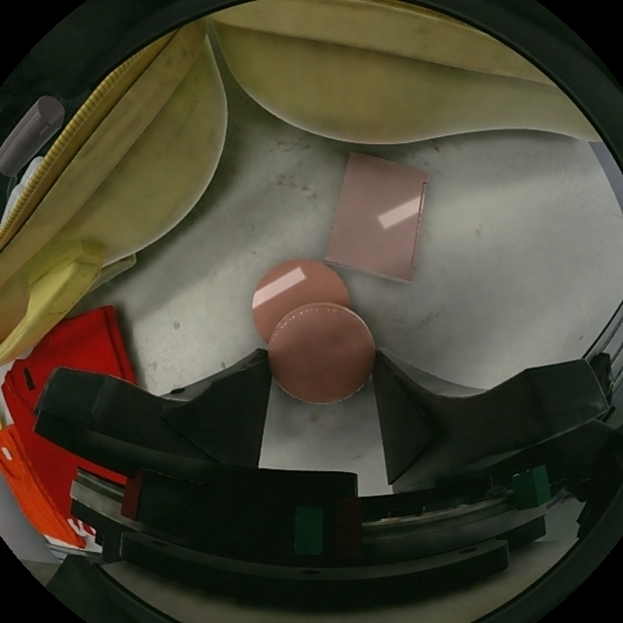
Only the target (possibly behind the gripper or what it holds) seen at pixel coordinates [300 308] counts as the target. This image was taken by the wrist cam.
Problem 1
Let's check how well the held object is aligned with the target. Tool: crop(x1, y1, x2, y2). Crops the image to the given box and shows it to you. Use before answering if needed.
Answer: crop(190, 180, 490, 480)
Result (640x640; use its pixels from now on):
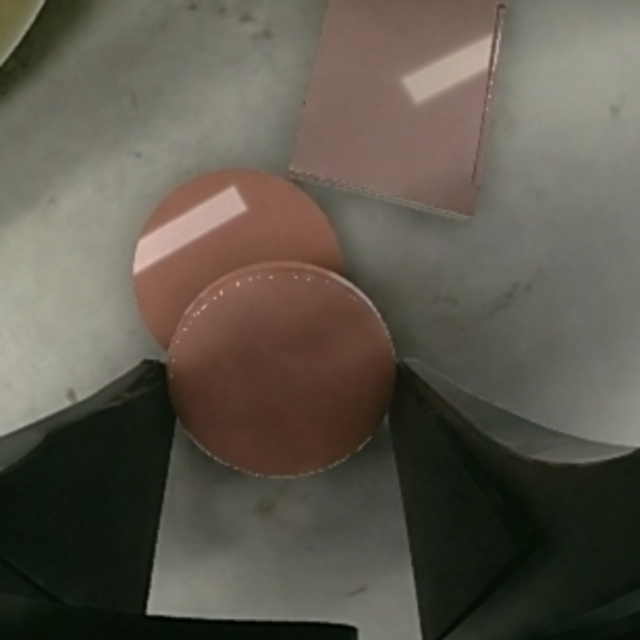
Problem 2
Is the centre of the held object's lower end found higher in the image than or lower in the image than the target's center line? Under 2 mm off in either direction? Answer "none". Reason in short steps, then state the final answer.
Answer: Leading end at (281, 369), target at (236, 274)
Gap along the axis ≈ 6.4 mm
Pushed straight on, it lands at (281, 365)
Its miss has a component of 91.3 px down in the image
Scale that way ≈ 3.77 px/mm
Offset = 91.3 / 3.77 = 24.2 mm
Answer: Lower
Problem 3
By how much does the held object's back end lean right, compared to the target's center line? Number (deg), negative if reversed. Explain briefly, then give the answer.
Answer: Leading end at (281, 369)
10 mm back along its center line: (281, 386)
If it were straight, that would be at (281, 377)
The difference has a component of 0.5 px right
At about 4.2 px/mm, that's 0.5 / 4.2 = 0.1 mm
Its back end leans asin(0.1 / 10) = 1° that way, so its leading end points left
Answer: 1
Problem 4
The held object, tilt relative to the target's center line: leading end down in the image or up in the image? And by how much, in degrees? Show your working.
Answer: Leading end at (281, 369)
10 mm back along its center line: (281, 386)
If it were straight, that would be at (281, 377)
The difference has a component of 9.3 px down in the image
At about 4.1 px/mm, that's 9.3 / 4.1 = 2.3 mm
Its back end leans asin(2.3 / 10) = 13° that way, so its leading end points up in the image
Answer: 13° up
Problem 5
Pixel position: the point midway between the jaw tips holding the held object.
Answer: (281, 355)
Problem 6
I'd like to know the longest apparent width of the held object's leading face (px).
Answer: 219
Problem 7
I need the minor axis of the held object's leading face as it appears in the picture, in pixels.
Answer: 201
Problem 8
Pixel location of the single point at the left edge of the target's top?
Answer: (131, 274)
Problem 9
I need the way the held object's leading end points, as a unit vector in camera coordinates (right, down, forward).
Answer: [0.02, -0.25, 0.97]
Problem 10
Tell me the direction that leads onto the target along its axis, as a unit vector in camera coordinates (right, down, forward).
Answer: [0.04, -0.02, 1.00]
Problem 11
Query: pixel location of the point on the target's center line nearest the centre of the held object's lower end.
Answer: (234, 274)
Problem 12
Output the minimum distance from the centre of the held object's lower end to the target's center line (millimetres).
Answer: 27.0
